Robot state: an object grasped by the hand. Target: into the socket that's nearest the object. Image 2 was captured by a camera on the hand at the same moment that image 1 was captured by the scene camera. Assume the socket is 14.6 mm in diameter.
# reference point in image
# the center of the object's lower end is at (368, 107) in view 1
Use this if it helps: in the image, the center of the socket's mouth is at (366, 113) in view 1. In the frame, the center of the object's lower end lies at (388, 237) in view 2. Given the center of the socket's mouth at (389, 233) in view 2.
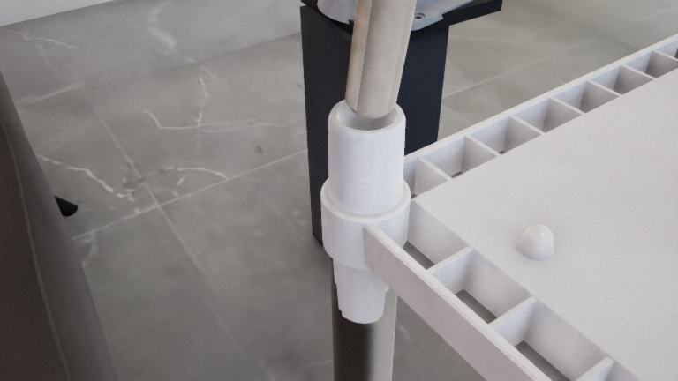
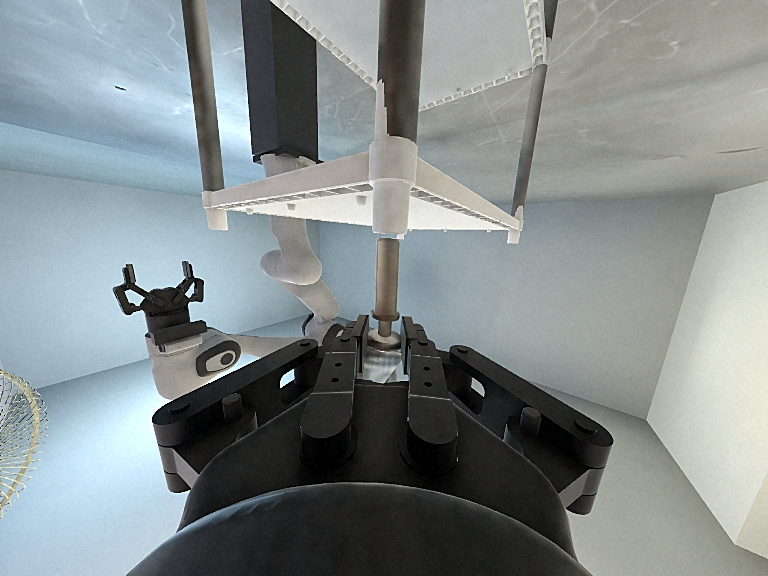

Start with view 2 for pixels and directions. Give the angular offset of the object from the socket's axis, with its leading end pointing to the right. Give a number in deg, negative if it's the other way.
+2
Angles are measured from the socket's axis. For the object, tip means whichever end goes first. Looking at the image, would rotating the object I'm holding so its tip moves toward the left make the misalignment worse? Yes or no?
No
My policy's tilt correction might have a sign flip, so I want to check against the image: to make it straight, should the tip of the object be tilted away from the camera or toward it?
The tip should be tilted away from the camera.
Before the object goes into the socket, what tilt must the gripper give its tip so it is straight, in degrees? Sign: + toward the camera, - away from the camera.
-6°
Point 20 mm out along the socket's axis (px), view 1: (368, 41)
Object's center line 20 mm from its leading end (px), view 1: (378, 35)
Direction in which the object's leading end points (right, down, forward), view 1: [-0.09, 0.76, 0.65]
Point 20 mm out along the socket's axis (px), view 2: (388, 267)
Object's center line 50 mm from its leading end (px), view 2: (382, 315)
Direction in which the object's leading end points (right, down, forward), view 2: [0.07, -0.95, -0.31]
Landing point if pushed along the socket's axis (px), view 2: (388, 233)
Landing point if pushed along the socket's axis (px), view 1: (368, 114)
